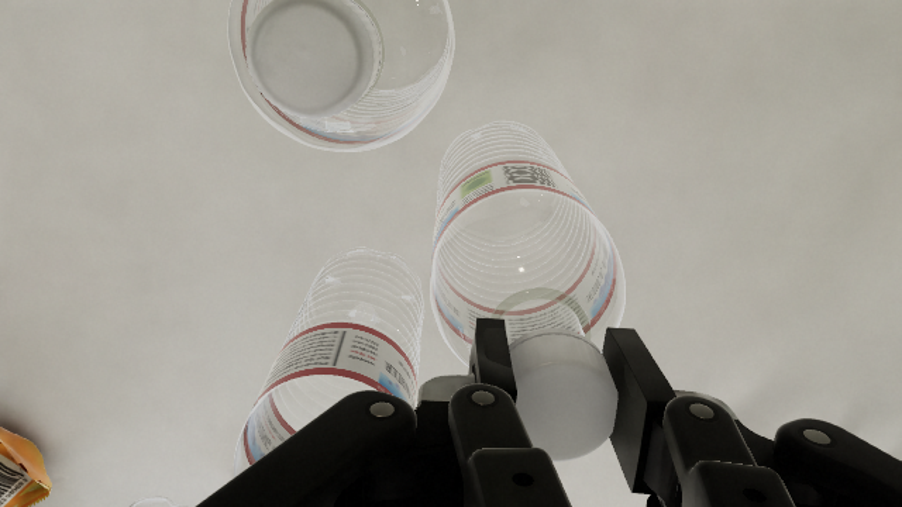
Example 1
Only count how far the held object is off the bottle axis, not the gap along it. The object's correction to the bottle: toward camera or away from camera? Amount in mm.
Away from camera, 1.8 mm.
